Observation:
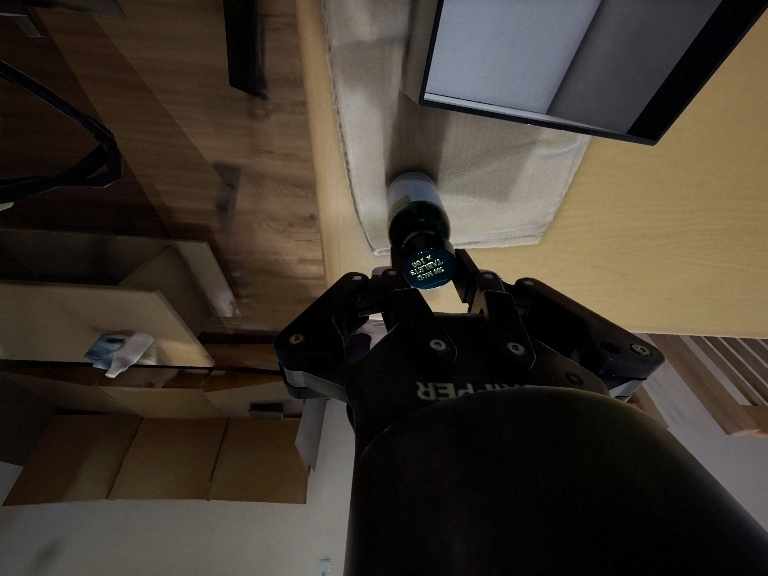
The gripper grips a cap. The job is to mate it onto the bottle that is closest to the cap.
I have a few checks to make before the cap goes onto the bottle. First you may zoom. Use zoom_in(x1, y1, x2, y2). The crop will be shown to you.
zoom_in(360, 200, 460, 300)
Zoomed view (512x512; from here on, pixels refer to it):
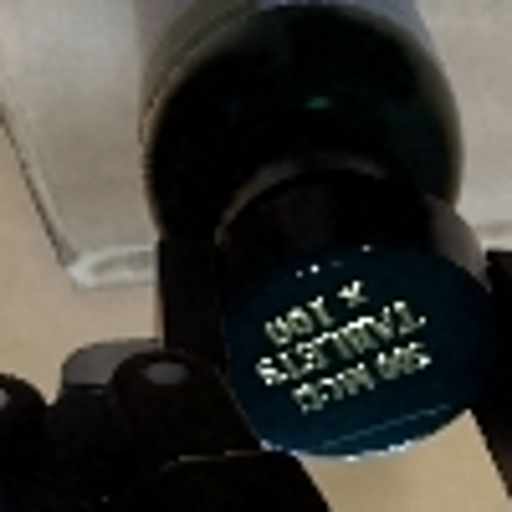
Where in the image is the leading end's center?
[340, 295]
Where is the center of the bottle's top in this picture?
[322, 267]
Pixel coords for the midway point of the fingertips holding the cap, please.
[335, 305]
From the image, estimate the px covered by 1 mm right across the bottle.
7.3
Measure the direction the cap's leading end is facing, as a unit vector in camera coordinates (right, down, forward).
[0.03, -0.75, 0.66]
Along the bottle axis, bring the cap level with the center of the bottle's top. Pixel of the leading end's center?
[337, 283]
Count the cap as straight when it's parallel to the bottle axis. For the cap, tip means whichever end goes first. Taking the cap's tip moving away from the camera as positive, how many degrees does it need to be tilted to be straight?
4.9°
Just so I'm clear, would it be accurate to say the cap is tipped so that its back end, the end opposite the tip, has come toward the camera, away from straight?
No
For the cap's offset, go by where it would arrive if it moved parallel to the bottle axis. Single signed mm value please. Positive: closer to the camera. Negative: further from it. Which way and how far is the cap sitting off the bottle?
-3.4
